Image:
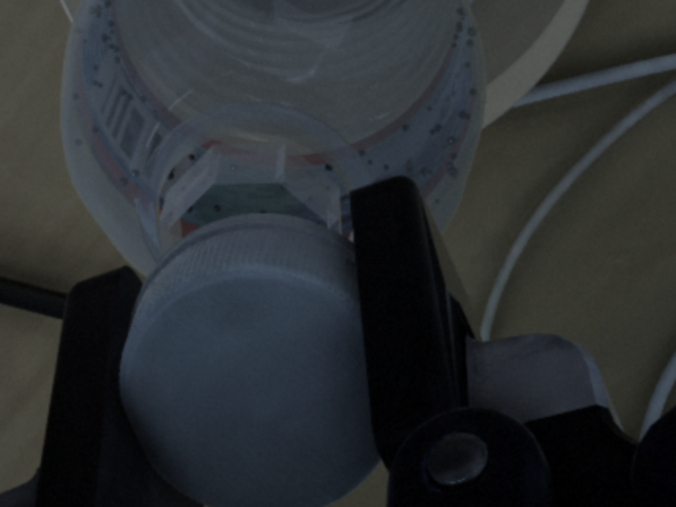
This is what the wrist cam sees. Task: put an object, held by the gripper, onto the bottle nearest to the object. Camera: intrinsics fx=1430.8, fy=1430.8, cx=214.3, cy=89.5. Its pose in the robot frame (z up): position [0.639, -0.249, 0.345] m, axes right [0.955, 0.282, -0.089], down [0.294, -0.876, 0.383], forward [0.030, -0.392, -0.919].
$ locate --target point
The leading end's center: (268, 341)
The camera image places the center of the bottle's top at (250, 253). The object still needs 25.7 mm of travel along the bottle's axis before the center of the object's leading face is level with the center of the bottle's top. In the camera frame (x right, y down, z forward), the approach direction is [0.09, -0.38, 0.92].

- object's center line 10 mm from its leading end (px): (259, 387)
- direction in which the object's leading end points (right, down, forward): [0.13, -0.28, 0.95]
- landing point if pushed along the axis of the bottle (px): (280, 225)
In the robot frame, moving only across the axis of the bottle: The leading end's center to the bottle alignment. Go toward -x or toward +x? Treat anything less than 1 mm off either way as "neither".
-x
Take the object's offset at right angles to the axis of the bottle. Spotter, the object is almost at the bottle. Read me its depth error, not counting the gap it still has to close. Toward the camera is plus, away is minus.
+4 mm
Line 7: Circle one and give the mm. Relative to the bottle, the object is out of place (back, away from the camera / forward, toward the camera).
Forward, toward the camera, 4 mm
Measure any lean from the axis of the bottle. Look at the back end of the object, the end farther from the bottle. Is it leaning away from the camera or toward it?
Toward it
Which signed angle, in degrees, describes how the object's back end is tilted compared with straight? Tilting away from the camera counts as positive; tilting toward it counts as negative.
-6°
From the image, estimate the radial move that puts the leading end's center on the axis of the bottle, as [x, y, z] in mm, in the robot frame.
[-2.3, -5.0, 0.0]
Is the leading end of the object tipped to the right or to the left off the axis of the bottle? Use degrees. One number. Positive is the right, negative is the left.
3
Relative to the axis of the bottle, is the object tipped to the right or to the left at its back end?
left
